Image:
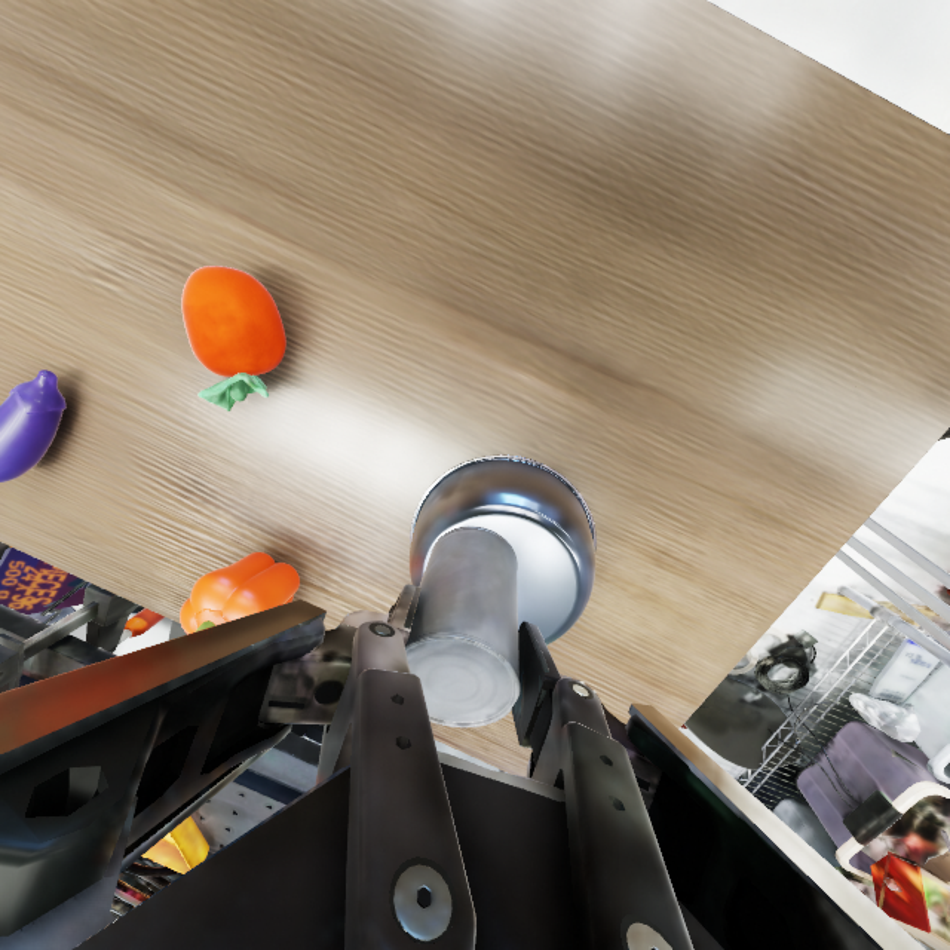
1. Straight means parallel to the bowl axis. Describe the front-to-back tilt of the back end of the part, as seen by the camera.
Leaning away from the camera
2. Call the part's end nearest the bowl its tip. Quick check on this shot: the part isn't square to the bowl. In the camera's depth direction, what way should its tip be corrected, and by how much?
Away from the camera, 8°
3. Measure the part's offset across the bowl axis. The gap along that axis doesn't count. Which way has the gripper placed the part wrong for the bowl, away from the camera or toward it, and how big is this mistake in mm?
Toward the camera, 15.3 mm.
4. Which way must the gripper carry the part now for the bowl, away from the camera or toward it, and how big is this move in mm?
Away from the camera, 15.3 mm.
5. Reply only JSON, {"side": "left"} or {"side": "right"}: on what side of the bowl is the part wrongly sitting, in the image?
{"side": "left"}
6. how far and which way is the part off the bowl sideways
14.1 mm left
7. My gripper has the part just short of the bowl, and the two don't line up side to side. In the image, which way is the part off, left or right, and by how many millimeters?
Left, 14.1 mm
